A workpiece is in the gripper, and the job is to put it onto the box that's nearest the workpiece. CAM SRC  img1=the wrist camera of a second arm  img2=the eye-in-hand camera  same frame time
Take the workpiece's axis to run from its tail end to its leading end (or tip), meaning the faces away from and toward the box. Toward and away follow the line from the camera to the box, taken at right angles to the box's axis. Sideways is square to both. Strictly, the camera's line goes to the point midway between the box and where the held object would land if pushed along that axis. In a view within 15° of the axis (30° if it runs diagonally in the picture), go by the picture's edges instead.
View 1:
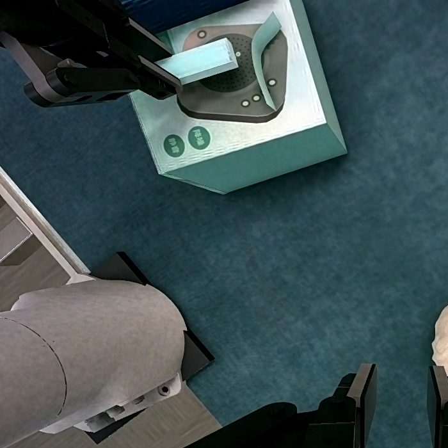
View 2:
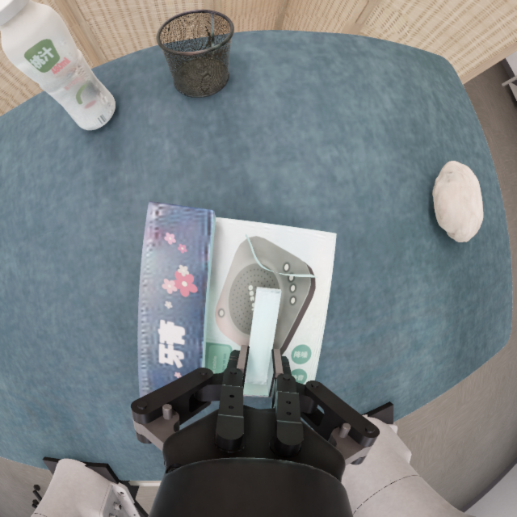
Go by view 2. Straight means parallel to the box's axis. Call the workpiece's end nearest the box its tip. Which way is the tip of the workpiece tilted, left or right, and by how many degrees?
Right, 6 degrees
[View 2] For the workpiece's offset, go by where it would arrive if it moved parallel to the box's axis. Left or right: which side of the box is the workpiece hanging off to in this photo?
left
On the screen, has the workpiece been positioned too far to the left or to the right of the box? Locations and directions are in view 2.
It has been positioned too far to the left.
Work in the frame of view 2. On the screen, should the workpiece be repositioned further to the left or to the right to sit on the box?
It should be repositioned further to the right.
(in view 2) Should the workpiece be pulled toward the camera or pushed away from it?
pulled
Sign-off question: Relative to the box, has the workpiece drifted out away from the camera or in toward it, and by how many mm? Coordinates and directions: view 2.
Out away from the camera, 6.9 mm
